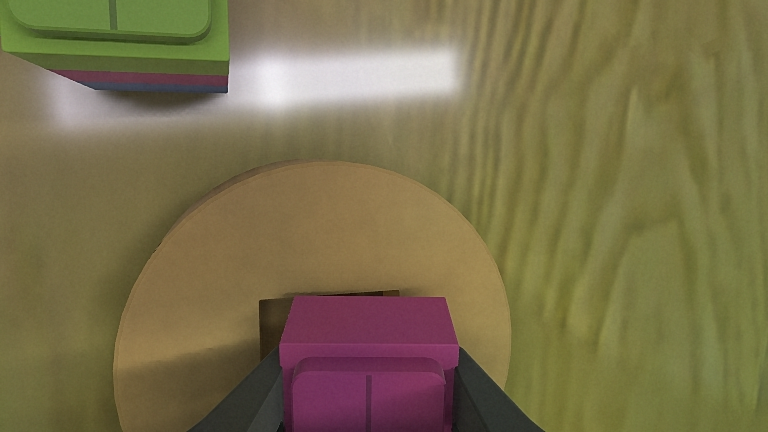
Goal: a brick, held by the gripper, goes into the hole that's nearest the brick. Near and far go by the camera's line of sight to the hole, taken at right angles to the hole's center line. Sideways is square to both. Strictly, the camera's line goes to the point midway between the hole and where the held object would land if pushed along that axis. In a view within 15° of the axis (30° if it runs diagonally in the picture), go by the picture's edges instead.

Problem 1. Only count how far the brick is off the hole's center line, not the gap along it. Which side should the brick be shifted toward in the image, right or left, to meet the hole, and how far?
Left, 7 mm
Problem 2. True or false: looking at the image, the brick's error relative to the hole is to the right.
True
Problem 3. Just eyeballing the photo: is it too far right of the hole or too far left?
It's too far right.
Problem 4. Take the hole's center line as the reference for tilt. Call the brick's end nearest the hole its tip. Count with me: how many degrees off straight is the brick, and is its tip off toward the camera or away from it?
2 degrees, toward the camera.
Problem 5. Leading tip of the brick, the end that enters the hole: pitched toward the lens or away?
Toward the lens
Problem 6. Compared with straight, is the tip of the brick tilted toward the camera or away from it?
The tip is tilted 2° toward the camera.
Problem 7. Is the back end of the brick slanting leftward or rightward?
It slants leftward.
